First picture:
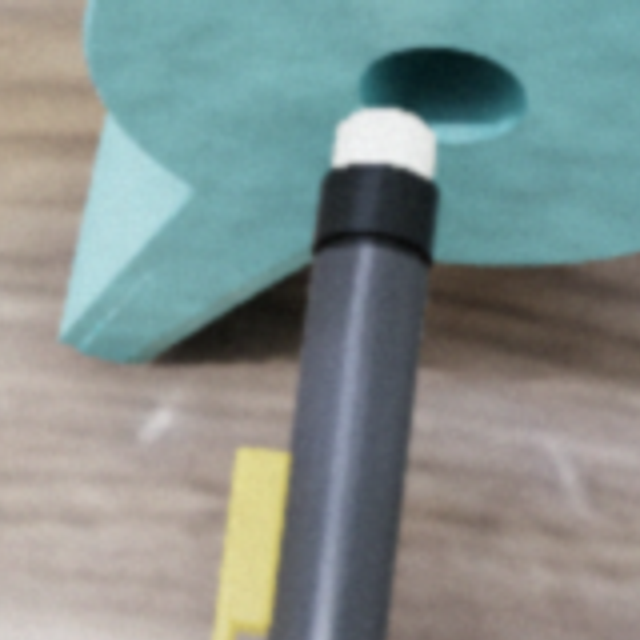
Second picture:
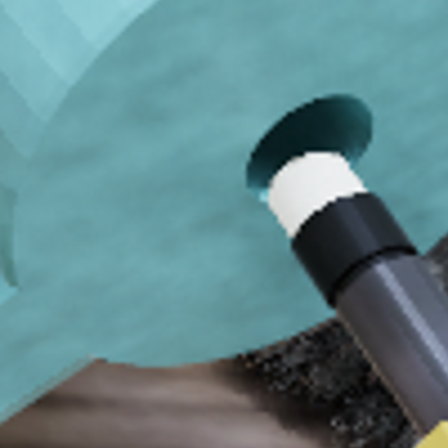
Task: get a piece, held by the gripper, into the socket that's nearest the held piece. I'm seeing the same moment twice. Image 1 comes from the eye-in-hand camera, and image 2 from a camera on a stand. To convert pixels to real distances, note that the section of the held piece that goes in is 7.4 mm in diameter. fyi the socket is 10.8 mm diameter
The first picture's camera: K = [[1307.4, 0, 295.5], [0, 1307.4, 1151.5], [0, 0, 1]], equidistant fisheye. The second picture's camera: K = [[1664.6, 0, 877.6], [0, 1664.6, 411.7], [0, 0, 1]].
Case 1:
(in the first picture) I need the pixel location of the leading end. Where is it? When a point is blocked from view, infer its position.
(388, 126)

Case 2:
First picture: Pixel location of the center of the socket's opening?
(442, 96)

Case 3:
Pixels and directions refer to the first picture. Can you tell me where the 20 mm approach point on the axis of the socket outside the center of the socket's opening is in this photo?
(413, 349)

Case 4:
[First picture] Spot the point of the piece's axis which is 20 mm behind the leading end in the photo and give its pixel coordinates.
(354, 399)

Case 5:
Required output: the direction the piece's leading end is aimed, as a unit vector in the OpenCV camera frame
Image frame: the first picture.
[0.11, -0.96, -0.25]

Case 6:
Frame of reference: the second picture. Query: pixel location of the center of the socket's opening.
(311, 150)

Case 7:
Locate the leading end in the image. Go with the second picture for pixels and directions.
(302, 175)

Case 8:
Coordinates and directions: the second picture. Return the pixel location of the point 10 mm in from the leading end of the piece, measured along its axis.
(374, 279)

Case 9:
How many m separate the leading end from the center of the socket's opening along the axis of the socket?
0.003 m

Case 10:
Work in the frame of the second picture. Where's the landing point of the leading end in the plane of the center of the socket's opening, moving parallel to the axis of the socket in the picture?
(278, 148)

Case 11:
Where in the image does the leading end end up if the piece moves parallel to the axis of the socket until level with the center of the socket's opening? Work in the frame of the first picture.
(392, 92)

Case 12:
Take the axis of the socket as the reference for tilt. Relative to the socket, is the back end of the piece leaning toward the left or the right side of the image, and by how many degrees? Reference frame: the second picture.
Toward the left side, 4.9 degrees

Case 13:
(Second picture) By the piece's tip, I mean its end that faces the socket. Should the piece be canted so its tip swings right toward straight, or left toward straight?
Left

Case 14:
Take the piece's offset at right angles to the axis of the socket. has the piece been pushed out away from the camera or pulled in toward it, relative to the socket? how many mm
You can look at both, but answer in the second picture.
pulled in toward the camera, 3 mm

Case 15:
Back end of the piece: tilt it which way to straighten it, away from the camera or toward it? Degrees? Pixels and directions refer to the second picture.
Toward the camera, 3.0°

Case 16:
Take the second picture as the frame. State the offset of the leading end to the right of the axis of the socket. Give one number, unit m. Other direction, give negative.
-0.002

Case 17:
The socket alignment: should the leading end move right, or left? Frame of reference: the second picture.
Right
